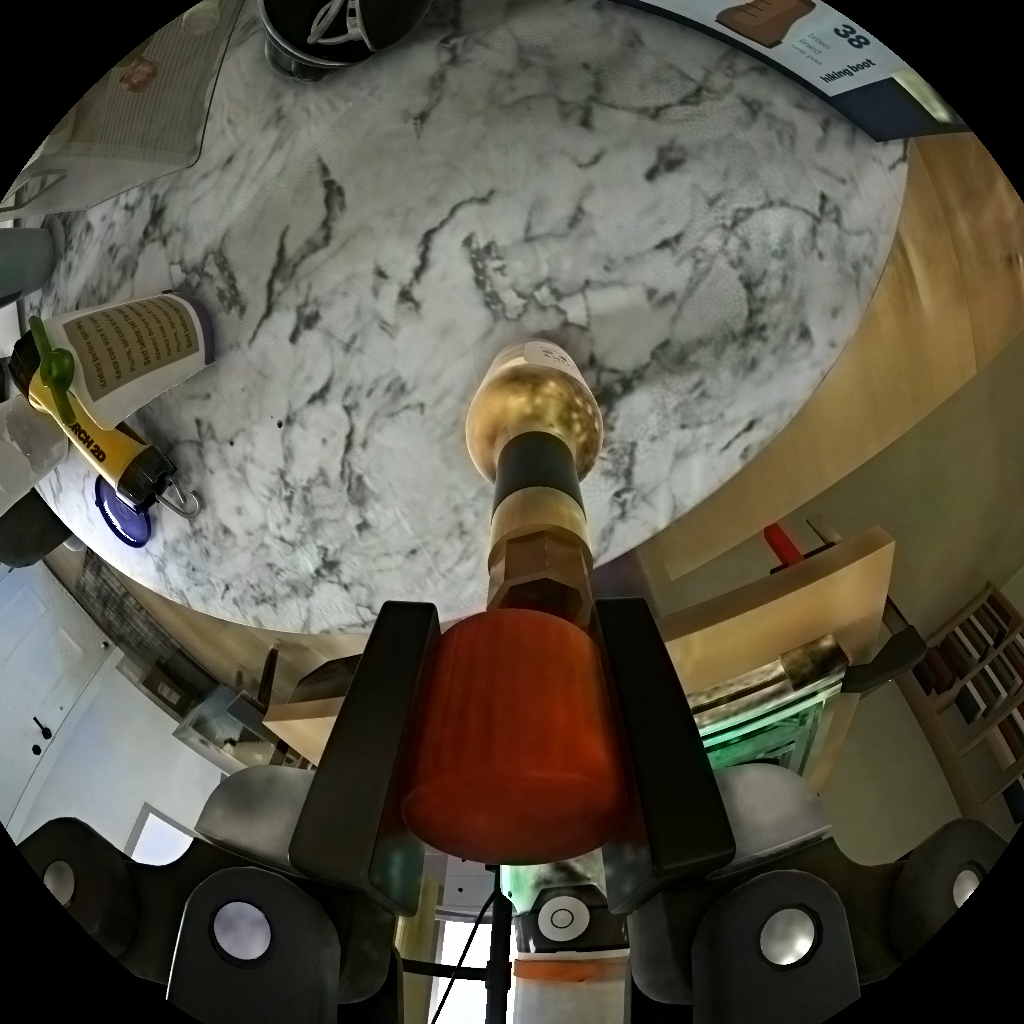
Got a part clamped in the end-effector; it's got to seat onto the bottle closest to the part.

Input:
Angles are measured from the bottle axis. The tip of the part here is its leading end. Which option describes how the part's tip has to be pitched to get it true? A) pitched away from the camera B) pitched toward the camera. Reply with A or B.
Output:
B
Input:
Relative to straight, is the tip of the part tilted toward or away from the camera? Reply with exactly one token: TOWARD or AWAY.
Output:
AWAY
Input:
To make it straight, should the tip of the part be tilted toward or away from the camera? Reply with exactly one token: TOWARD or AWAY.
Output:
TOWARD
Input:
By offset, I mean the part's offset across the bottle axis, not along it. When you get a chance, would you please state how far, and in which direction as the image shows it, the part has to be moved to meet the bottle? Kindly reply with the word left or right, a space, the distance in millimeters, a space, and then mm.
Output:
right 4 mm
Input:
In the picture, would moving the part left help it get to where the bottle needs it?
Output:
No
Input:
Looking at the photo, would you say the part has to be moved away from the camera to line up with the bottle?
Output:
Yes
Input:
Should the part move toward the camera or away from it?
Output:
away
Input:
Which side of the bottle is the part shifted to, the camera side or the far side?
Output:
The camera side, 6 mm.
